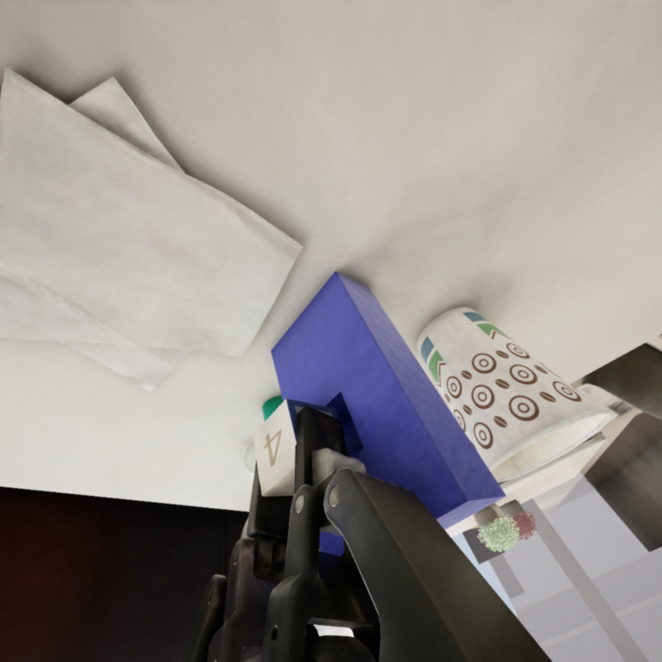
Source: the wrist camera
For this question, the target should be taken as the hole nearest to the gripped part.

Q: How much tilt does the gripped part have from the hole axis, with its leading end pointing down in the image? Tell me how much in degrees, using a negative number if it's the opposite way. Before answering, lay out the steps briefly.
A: Leading end at (325, 450)
30 mm back along its center line: (274, 446)
If it were straight, that would be at (274, 448)
The difference has a component of 1.9 px up in the image
At about 2.45 px/mm, that's 1.9 / 2.45 = 0.8 mm
Its back end leans asin(0.8 / 30) = 2° that way, so its leading end points down in the image
=> 2

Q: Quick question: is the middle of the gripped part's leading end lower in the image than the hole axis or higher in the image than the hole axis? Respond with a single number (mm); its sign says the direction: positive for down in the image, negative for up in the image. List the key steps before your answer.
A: Leading end at (325, 450), hole at (331, 435)
Gap along the axis ≈ 0.9 mm
Pushed straight in, it lands at (326, 450)
Its miss has a component of 15.4 px down in the image
Scale that way ≈ 2.13 px/mm
Offset = 15.4 / 2.13 = 7.2 mm
=> 7.2

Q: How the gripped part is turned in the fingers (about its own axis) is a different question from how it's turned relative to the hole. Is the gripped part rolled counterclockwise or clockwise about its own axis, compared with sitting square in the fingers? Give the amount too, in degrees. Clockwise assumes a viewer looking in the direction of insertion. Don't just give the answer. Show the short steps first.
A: Across its leading end, its midline runs from (317, 424) to (334, 480)
Square in the fingers, that would run from (317, 424) to (334, 480)
So it's rolled about 0°
=> 0 deg

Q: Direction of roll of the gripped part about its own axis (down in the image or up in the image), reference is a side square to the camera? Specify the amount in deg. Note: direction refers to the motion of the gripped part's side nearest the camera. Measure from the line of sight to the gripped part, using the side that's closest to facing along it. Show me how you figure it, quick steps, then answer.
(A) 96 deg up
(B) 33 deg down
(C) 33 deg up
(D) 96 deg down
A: Across its leading end, its midline runs from (317, 424) to (334, 480)
Square to the camera, that would run from (328, 419) to (322, 484)
So it's rolled about 33° up in the image
=> C

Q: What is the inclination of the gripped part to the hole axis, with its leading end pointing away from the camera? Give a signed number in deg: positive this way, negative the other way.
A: -1

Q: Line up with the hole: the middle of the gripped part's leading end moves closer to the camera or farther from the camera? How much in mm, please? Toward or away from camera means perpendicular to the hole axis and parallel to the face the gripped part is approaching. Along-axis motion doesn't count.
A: 2.8 mm closer

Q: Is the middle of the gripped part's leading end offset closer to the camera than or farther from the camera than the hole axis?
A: Farther
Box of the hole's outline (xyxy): [305, 391, 363, 482]
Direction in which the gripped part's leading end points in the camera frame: [0.74, 0.30, 0.60]
